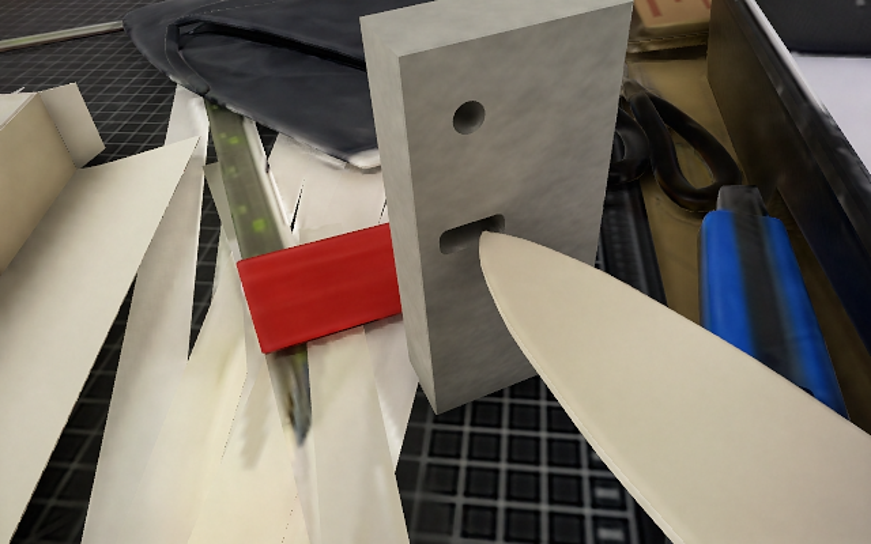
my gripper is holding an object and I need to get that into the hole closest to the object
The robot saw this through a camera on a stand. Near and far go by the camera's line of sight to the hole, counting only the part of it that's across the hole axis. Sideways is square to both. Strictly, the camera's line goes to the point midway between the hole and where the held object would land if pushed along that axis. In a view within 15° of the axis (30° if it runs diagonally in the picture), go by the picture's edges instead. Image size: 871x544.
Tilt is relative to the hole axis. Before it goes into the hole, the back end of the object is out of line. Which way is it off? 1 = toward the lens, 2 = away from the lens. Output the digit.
1
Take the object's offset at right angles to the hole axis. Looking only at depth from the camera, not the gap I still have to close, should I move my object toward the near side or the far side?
Toward the near side.
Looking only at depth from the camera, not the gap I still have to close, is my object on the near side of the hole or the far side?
It's on the far side.
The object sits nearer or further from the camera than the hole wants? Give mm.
Further, 2.1 mm.
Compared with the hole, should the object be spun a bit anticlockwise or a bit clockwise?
clockwise
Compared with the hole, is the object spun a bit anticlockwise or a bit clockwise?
anticlockwise
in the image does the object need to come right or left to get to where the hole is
left
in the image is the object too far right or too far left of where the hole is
too far right
